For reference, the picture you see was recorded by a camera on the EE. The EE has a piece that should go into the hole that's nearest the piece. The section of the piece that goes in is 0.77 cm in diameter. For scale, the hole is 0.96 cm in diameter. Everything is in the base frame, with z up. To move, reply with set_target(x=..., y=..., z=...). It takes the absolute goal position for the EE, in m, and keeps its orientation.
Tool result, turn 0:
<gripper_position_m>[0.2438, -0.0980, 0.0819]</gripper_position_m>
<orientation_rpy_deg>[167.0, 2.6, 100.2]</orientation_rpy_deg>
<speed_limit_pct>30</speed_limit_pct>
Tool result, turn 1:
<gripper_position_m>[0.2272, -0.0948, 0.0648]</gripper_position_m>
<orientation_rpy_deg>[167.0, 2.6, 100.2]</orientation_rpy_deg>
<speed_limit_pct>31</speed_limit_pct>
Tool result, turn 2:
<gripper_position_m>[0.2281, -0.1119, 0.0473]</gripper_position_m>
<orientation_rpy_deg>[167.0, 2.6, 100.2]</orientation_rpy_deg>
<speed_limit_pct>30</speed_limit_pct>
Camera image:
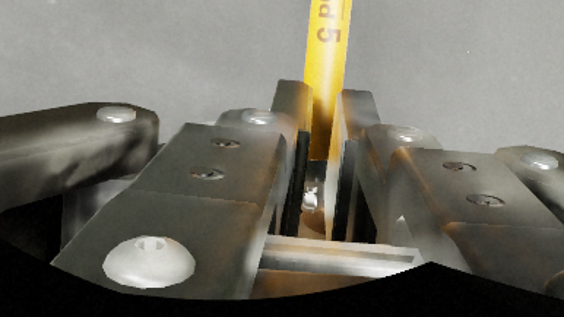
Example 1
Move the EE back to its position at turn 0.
set_target(x=0.2438, y=-0.0980, z=0.0819)
